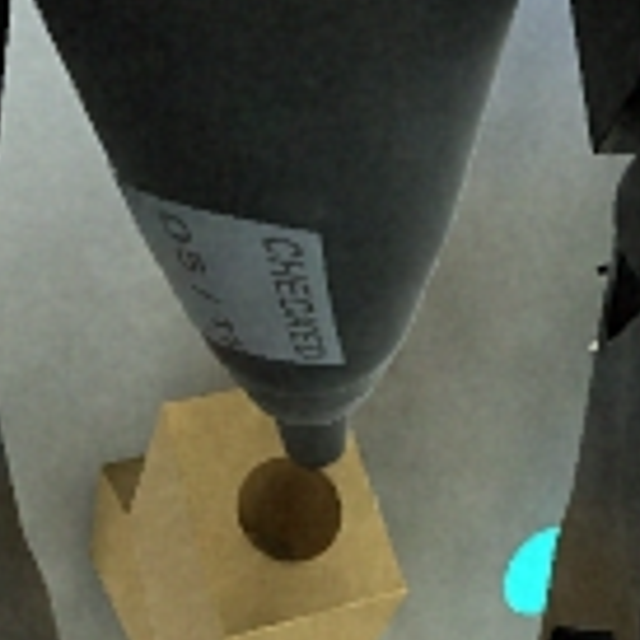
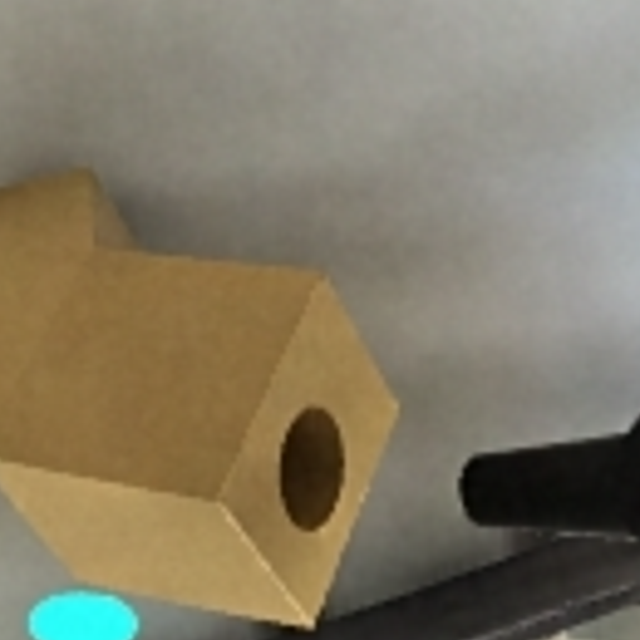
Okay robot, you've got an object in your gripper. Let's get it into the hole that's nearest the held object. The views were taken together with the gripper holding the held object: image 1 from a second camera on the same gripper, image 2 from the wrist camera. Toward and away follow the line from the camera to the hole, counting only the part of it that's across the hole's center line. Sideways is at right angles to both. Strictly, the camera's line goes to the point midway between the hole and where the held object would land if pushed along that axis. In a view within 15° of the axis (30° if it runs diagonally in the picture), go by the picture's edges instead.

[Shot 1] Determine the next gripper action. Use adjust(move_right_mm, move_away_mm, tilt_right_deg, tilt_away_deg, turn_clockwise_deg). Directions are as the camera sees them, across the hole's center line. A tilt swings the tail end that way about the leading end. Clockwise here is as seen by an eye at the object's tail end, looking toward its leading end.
adjust(1.0, 3.9, 10, 13, 0)
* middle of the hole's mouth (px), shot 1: (290, 508)
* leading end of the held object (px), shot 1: (315, 436)
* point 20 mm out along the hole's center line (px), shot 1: (317, 447)
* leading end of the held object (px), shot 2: (483, 490)
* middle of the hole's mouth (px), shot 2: (312, 469)
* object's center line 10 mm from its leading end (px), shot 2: (542, 489)
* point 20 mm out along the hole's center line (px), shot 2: (438, 484)
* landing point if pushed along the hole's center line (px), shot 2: (298, 467)
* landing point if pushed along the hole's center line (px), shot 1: (275, 525)
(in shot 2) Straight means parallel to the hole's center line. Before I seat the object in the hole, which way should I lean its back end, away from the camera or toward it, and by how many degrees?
Away from the camera, by 16 degrees.
